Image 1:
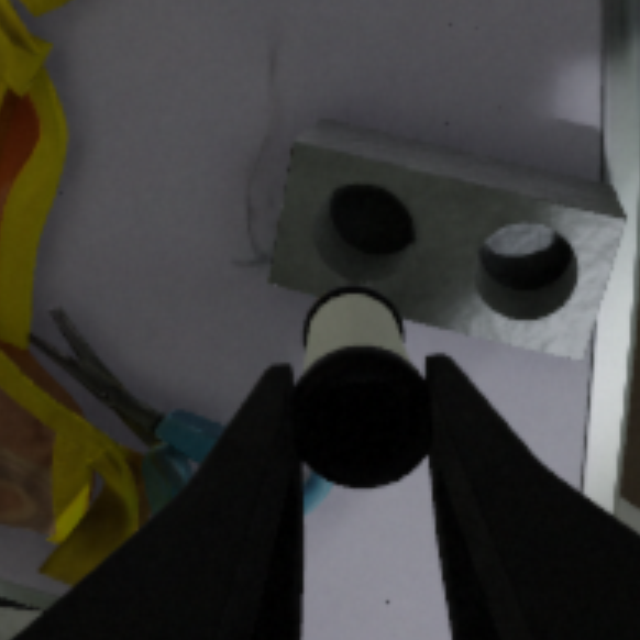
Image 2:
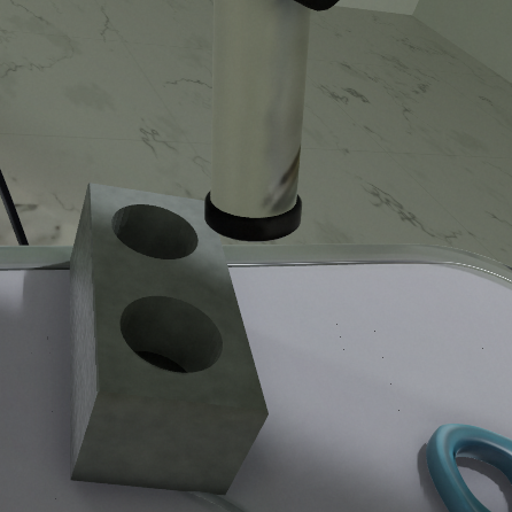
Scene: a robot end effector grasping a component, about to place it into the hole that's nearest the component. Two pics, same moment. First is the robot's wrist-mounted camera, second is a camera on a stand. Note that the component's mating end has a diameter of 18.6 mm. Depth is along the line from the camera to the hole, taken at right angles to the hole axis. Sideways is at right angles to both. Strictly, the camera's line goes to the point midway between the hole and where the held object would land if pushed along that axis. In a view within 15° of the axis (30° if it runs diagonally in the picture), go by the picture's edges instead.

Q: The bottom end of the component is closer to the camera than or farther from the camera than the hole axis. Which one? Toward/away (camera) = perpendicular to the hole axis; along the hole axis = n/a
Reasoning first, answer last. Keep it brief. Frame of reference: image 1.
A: Image 1: leading end at (353, 331), hole at (362, 233)
Image 2: leading end at (251, 219), hole at (171, 332)
Let g be the gap along the axis, d the offset away from image 1's camera, and s the offset to the right in image 1
s ≈ 7.6 mm
In image 1 it looks 16.8 mm out along the axis: 0.36 g + 0.93 d - 0.06 s = 16.8
In image 2 it looks 26.4 mm out along the axis: 0.75 g + 0.07 d + 0.66 s = 26.4
Solving: g = 27.8 mm, d = 7.8 mm
Final answer: Farther
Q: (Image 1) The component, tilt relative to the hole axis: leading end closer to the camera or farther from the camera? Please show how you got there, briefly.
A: If it were straight, the component would be seen about 27° from end-on
It's seen about 12° from end-on
Its back end leans 27 - 12 = 15° closer to the camera, so its leading end points farther from the camera
Final answer: Farther
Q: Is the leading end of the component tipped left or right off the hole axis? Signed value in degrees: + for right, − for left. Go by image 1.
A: -4
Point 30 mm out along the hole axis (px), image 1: (332, 283)
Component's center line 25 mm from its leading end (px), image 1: (352, 365)
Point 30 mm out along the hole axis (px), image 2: (213, 219)
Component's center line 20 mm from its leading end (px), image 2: (257, 124)
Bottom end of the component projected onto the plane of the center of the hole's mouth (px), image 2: (210, 320)
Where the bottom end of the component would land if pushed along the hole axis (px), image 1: (378, 279)
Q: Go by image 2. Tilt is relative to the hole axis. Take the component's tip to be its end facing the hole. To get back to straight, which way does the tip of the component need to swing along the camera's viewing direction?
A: Away from the camera
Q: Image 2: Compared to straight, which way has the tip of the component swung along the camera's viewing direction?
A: Toward the camera
